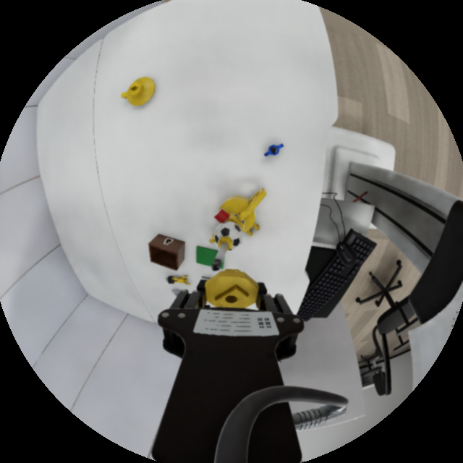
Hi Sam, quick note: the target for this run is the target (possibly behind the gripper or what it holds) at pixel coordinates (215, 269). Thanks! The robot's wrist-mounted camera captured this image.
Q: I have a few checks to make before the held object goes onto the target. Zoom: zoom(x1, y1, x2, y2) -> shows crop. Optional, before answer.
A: zoom(190, 230, 290, 330)
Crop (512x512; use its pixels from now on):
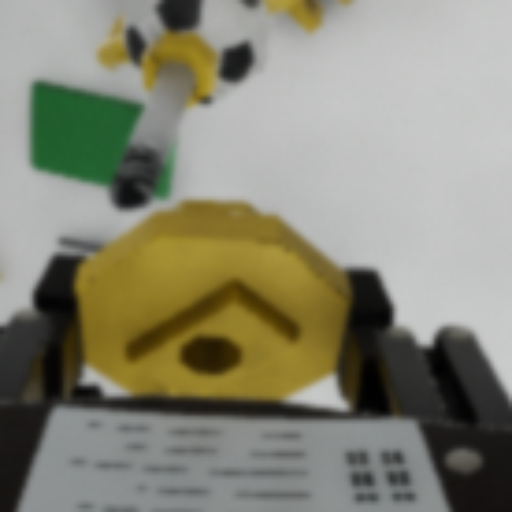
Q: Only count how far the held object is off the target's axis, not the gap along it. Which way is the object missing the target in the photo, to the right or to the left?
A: It's missing it to the right.
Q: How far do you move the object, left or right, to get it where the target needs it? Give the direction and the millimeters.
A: 20.4 mm left
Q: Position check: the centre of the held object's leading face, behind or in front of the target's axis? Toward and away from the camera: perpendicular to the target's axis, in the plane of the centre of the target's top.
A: In front
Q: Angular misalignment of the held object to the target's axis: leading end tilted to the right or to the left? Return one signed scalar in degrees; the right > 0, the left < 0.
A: -9
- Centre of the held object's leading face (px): (213, 253)
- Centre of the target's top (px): (127, 202)
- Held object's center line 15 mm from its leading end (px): (212, 308)
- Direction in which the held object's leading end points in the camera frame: [0.02, -0.46, 0.89]
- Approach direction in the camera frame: [0.18, -0.46, 0.87]
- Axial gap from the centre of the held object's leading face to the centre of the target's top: 18.8 mm
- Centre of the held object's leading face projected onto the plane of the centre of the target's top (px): (228, 193)
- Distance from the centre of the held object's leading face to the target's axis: 23.6 mm
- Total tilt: 9 deg
